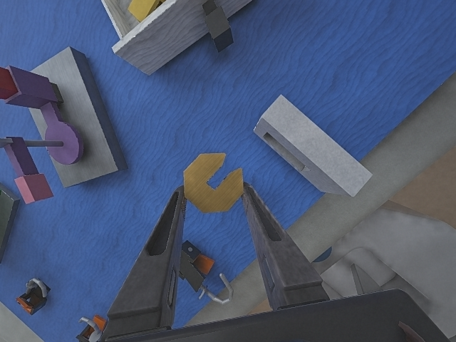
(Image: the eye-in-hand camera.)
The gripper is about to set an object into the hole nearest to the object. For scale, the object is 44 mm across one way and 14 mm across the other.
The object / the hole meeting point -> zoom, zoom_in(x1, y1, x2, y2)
zoom_in(180, 50, 370, 240)
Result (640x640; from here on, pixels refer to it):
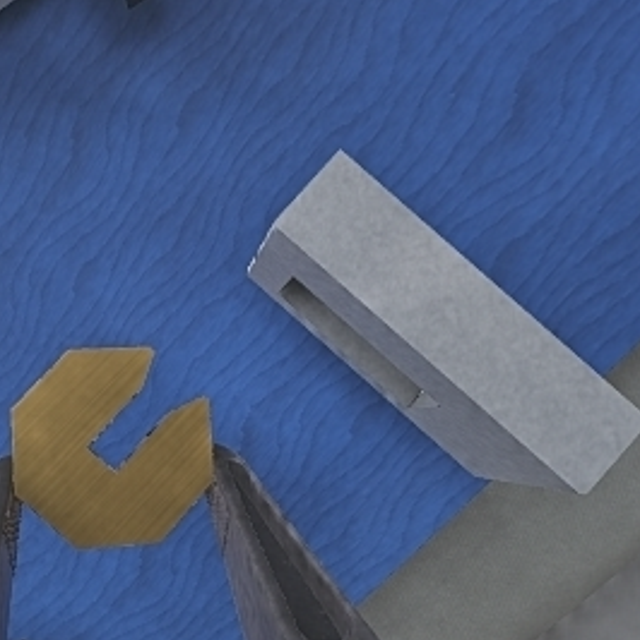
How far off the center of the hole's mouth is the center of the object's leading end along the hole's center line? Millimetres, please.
35.2 mm
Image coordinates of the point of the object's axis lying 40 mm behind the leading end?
x=61, y=504
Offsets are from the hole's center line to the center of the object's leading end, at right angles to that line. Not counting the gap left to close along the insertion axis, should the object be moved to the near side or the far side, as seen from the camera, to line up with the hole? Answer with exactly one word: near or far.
far
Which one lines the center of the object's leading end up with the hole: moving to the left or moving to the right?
right
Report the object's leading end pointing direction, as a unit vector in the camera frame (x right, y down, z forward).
[0.66, -0.74, 0.14]
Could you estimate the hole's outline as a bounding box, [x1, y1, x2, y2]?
[277, 275, 441, 408]
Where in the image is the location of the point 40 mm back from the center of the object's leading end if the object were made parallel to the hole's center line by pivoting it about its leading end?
x=63, y=501
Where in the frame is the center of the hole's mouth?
x=353, y=346
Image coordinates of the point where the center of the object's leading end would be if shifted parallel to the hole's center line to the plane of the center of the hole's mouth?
x=272, y=271
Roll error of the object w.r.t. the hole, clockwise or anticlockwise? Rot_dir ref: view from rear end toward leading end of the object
clockwise
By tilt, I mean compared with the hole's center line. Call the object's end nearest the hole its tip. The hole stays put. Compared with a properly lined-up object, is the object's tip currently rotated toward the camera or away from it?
The tip is rotated 6° away from the camera.
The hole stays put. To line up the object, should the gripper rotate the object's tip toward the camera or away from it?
Rotate the tip 6° toward the camera.
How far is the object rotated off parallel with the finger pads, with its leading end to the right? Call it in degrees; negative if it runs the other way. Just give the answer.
45
